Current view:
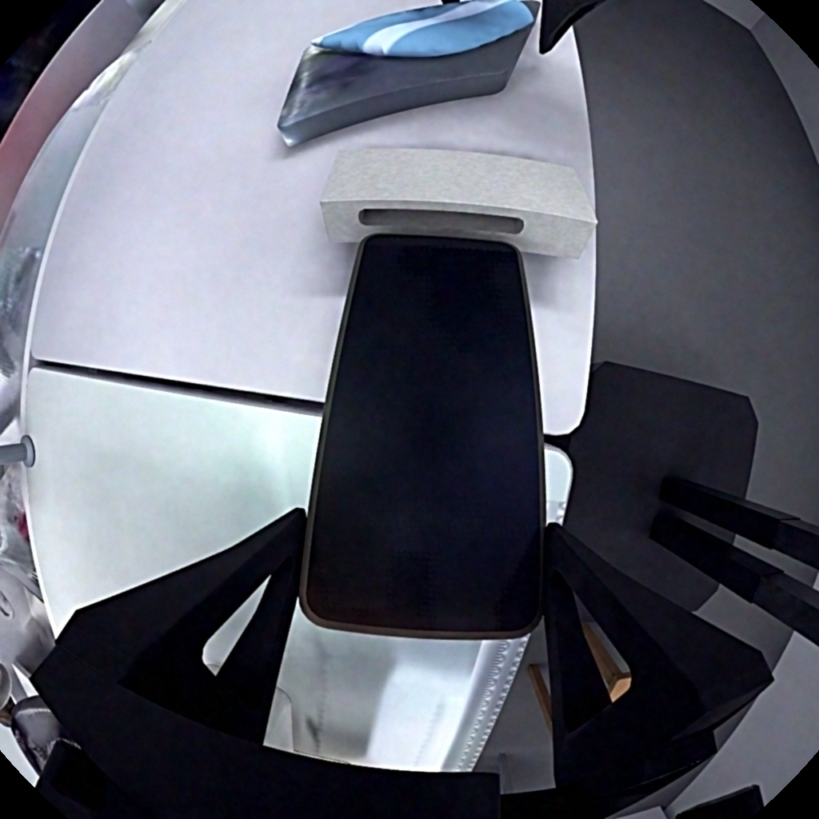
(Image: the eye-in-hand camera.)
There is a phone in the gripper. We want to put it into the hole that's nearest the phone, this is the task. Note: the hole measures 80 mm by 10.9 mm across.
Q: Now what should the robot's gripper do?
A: Tilt the phone's back end 3° further from the camera, pivoting on its leading end. Shift the phone 0.74 cm nearer to the camera. Then guide it straight in.
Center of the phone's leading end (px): (441, 238)
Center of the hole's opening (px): (441, 219)
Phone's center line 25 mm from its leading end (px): (440, 274)
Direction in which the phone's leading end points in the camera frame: [0.07, -0.91, 0.40]
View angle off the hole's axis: 39°
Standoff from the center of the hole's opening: 0.63 cm
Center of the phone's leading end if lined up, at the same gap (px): (441, 227)
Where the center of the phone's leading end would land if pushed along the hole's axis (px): (441, 230)
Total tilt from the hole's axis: 3°
